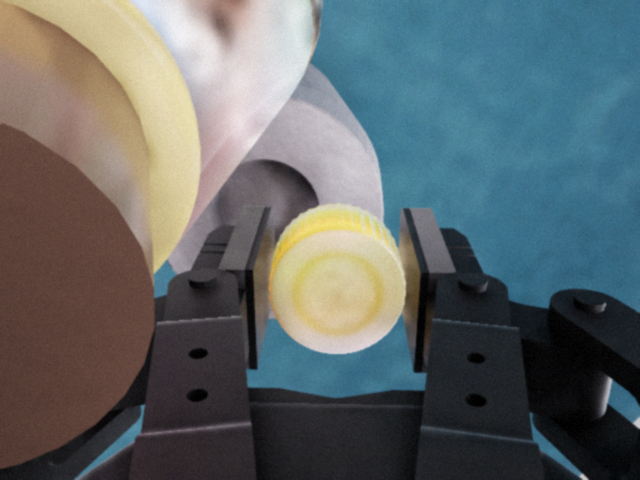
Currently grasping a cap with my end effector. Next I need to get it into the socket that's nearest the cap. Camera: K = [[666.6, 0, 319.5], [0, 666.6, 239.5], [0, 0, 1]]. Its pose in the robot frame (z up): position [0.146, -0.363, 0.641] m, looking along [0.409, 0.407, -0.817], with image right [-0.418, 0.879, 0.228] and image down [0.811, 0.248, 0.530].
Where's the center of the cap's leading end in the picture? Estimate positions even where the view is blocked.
(336, 264)
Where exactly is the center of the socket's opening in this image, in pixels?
(265, 213)
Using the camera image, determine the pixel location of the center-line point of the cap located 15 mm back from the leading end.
(337, 285)
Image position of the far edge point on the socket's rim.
(252, 262)
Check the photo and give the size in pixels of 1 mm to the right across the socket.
3.5
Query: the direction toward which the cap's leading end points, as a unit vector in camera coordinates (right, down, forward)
[0.00, -0.29, 0.96]
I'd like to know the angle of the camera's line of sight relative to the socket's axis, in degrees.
19.0°
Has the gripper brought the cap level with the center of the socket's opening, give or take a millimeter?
no
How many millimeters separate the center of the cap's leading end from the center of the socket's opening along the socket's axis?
29.9 mm
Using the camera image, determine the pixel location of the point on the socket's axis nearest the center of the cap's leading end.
(248, 249)
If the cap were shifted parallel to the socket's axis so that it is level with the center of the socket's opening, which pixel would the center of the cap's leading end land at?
(339, 225)
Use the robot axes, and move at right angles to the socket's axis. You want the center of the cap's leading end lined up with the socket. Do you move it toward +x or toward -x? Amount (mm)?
+x, 6.1 mm
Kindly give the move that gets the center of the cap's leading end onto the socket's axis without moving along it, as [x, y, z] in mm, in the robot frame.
[6.1, -19.6, -6.8]
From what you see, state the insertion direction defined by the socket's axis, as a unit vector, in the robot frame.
[0.09, 0.35, -0.93]
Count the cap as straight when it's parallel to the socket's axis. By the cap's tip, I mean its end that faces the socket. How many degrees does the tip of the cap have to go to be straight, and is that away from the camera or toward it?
3.6°, toward the camera
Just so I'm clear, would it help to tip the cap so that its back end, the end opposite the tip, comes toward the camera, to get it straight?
No
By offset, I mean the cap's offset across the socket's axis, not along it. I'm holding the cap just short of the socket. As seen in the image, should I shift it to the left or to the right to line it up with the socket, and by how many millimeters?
To the left, 21.5 mm
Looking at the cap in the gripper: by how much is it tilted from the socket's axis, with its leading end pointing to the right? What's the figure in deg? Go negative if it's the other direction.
-2.4
